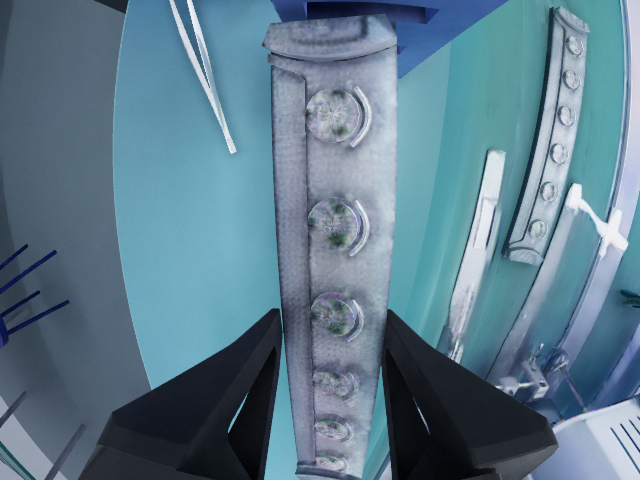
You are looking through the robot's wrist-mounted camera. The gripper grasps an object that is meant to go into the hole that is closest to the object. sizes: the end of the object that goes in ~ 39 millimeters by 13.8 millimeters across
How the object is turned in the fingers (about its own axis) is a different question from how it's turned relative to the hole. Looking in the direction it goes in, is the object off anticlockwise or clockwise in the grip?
anticlockwise
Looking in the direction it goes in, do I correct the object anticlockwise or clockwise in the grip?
clockwise
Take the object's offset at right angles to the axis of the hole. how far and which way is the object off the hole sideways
12.2 mm left
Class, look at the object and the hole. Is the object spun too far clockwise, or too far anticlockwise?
anticlockwise
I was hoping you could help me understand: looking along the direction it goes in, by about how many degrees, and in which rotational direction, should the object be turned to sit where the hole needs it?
11° clockwise
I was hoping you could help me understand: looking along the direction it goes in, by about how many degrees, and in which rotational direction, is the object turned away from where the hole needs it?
11° counterclockwise
